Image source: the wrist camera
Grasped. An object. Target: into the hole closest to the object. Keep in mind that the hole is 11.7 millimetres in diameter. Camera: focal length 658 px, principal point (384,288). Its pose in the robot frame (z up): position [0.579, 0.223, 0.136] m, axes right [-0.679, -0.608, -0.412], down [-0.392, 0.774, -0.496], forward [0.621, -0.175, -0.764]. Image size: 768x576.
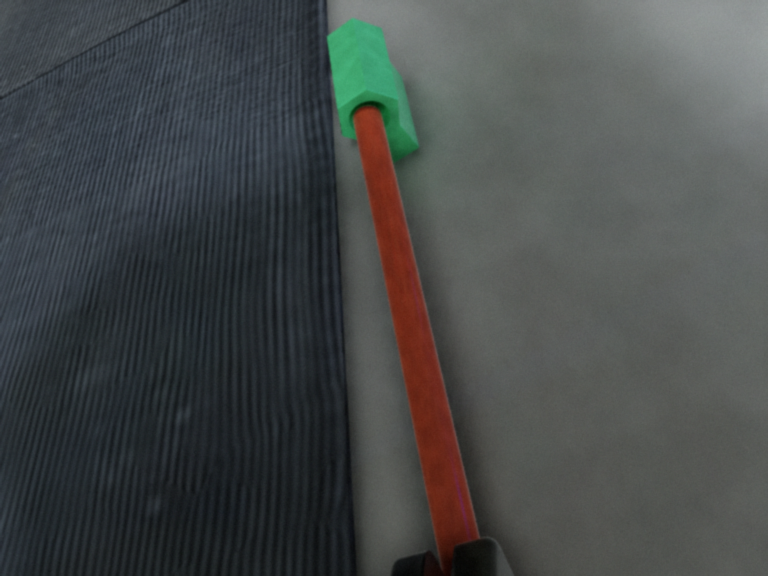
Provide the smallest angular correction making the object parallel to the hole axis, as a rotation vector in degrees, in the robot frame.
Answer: [3, 3, 0]
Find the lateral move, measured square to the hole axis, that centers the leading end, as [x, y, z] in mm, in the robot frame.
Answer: [0.0, 0.0, -2.0]
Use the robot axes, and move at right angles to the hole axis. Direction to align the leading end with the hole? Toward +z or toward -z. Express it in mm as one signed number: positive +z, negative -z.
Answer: -2.0
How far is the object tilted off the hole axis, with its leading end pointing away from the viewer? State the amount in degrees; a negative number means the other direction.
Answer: -4
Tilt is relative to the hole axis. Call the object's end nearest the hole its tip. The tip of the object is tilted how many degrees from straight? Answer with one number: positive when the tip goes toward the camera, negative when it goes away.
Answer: +4°
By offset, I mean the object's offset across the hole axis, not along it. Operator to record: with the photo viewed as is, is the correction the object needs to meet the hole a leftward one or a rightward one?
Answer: Rightward
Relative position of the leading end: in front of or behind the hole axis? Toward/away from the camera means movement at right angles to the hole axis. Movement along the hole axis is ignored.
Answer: In front
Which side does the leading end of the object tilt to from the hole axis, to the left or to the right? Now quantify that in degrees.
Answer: Left, 1°
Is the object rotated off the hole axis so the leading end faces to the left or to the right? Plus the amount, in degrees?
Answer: Left, 1°
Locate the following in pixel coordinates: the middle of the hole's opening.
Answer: (369,118)
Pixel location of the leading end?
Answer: (367,115)
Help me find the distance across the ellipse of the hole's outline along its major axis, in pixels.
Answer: 42 px
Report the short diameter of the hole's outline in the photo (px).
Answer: 33 px
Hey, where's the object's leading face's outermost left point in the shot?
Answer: (352,118)
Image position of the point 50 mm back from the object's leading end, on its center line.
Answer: (398,260)
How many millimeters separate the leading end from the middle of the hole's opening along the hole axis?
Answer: 1.1 mm
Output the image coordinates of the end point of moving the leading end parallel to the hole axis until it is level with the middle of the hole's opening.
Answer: (366,113)
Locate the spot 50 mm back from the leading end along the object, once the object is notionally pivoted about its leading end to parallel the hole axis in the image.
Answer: (392,253)
